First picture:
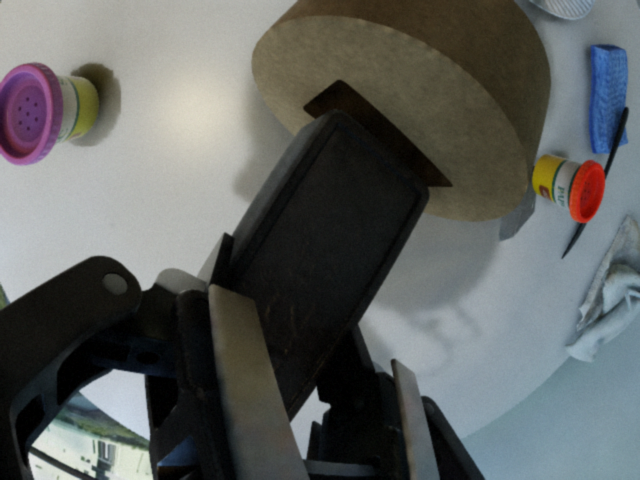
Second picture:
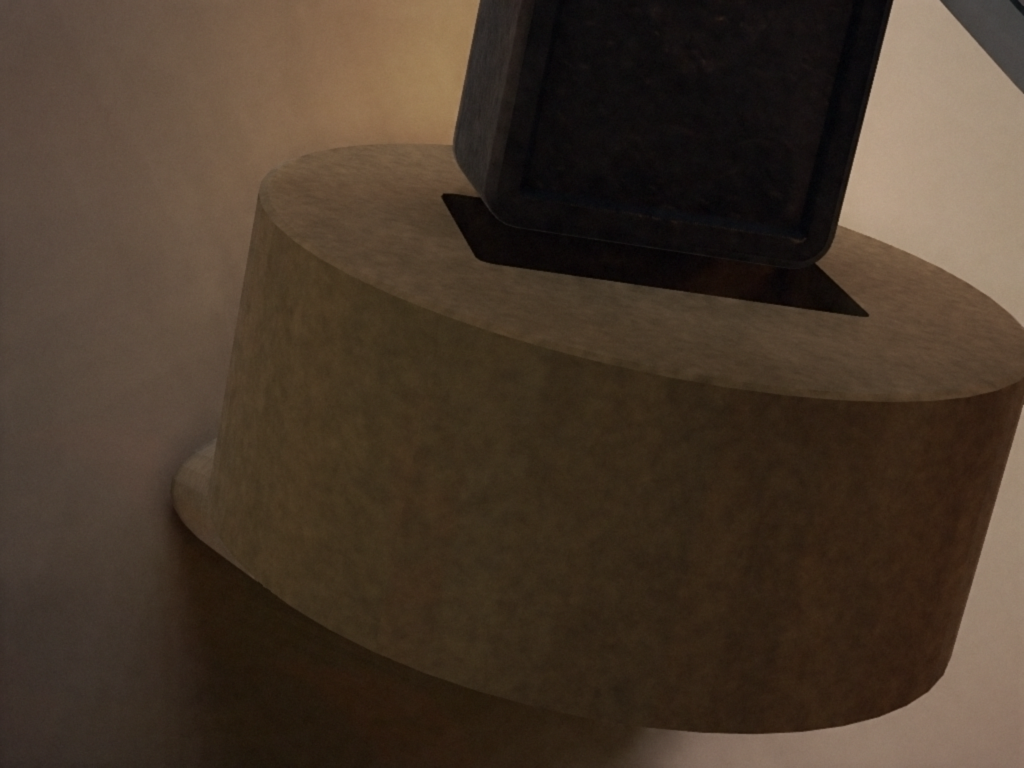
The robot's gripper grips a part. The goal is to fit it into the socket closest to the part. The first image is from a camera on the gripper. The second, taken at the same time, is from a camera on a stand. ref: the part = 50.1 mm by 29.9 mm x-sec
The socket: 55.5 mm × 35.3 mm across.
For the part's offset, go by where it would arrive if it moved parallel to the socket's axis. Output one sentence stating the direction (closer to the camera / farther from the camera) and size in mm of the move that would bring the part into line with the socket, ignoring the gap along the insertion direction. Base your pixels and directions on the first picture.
Move it 5.5 mm closer to the camera.

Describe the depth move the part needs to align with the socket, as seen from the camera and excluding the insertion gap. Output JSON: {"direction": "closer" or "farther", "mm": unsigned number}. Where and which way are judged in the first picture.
{"direction": "closer", "mm": 5.5}

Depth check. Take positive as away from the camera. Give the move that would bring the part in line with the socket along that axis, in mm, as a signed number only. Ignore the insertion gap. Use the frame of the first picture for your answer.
-5.5
